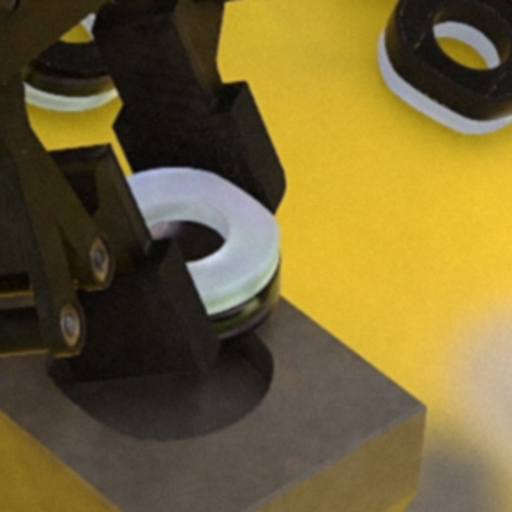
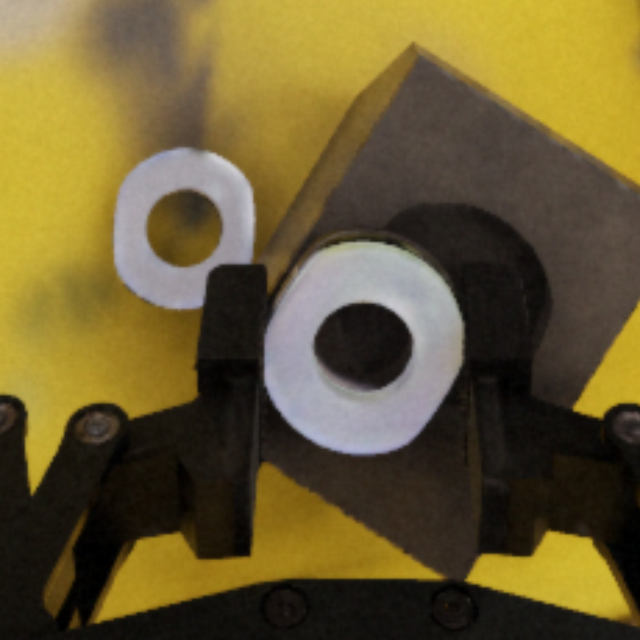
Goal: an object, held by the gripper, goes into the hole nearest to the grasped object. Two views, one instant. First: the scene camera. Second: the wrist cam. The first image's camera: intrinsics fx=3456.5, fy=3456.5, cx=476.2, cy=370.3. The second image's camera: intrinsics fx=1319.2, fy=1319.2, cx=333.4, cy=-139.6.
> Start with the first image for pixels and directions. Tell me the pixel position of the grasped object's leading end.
(179, 286)
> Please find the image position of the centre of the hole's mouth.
(159, 361)
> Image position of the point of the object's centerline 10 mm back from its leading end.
(177, 229)
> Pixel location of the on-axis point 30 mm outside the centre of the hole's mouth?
(167, 187)
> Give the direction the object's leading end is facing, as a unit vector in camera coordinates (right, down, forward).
[-0.04, 0.74, 0.67]
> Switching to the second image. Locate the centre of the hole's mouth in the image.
(444, 311)
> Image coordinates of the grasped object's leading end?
(362, 324)
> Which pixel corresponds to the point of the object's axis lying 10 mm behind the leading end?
(363, 353)
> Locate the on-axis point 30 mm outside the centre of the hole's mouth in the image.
(462, 391)
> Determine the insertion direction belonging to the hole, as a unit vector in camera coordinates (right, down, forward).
[0.01, 0.03, 1.00]
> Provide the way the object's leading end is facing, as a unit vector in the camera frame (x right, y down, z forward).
[0.00, -0.03, 1.00]
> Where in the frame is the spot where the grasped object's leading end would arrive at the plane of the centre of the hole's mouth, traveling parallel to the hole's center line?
(362, 316)
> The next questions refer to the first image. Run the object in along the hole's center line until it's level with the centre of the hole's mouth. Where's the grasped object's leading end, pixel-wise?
(178, 306)
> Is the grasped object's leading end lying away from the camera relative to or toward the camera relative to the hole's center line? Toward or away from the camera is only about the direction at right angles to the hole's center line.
away
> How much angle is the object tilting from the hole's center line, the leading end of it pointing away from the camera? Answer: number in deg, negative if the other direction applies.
0
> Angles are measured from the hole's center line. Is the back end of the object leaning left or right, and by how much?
Left, 3°
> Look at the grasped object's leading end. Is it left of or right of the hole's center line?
right
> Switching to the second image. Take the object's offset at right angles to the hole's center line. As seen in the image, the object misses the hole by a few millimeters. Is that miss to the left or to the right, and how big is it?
To the left, 11.6 mm
